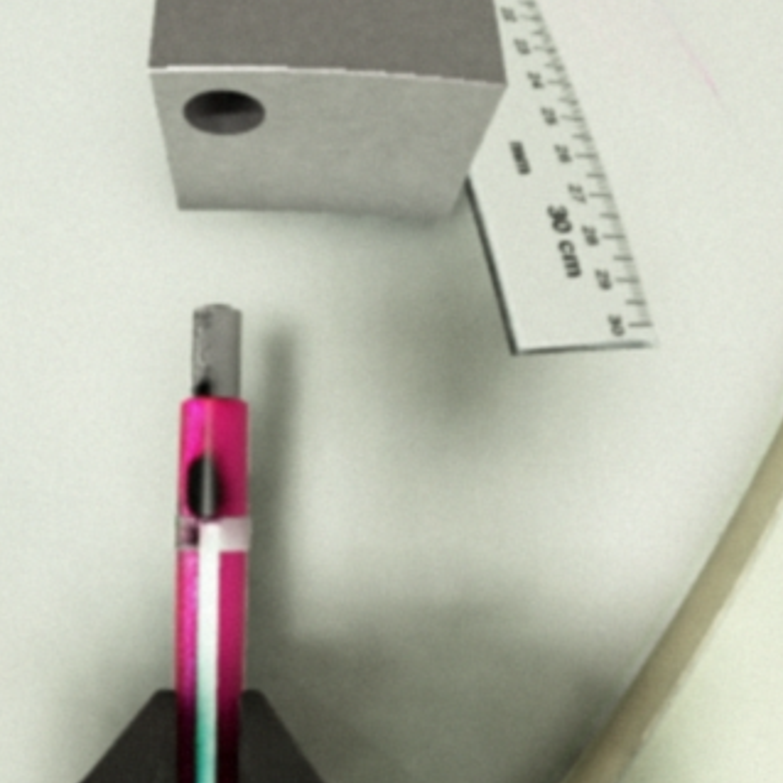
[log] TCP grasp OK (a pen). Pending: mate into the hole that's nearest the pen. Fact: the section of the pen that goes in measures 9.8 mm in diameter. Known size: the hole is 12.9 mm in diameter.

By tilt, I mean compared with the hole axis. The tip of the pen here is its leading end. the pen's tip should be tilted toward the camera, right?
no
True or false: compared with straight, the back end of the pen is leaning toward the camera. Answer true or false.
false
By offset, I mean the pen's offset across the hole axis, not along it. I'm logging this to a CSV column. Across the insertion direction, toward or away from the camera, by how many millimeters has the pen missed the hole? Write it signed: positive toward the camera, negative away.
2
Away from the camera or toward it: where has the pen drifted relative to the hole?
Toward it
